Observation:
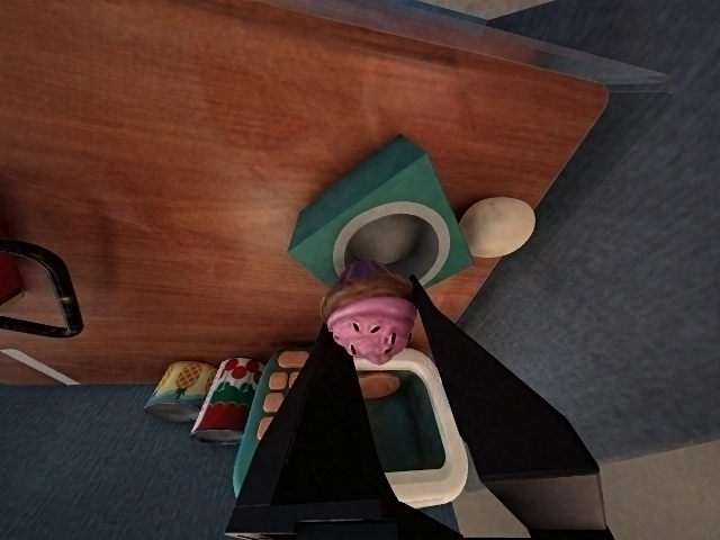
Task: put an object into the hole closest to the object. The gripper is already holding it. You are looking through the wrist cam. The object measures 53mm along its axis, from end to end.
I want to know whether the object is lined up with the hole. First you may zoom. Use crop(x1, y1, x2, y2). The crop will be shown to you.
crop(230, 150, 470, 390)
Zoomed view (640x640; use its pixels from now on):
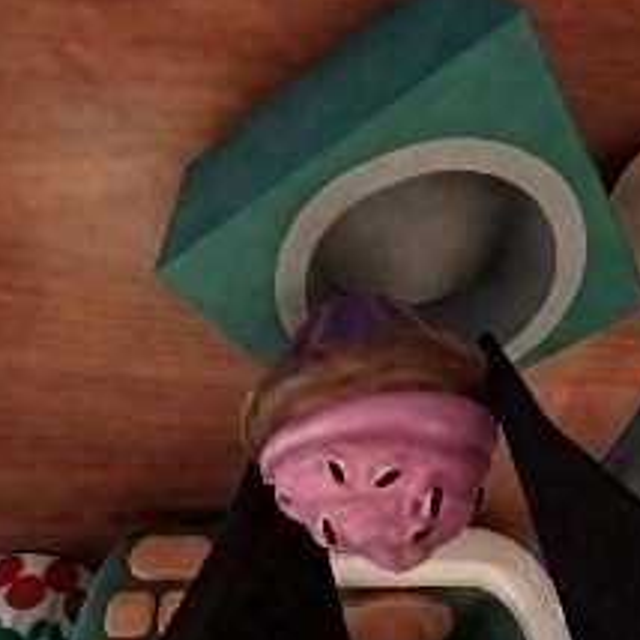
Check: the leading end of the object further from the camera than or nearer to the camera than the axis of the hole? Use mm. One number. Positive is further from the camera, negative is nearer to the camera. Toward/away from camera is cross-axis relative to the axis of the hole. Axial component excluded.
3
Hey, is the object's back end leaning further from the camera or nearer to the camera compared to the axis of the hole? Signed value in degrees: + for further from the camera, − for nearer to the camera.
11
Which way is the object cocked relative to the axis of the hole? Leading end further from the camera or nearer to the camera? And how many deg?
nearer, 11 deg
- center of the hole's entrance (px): (431, 286)
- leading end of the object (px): (357, 328)
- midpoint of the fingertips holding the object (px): (383, 402)
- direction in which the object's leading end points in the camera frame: [-0.13, -0.77, 0.63]
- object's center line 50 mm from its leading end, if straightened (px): (387, 532)
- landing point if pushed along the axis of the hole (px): (355, 316)
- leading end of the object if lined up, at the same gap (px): (435, 298)
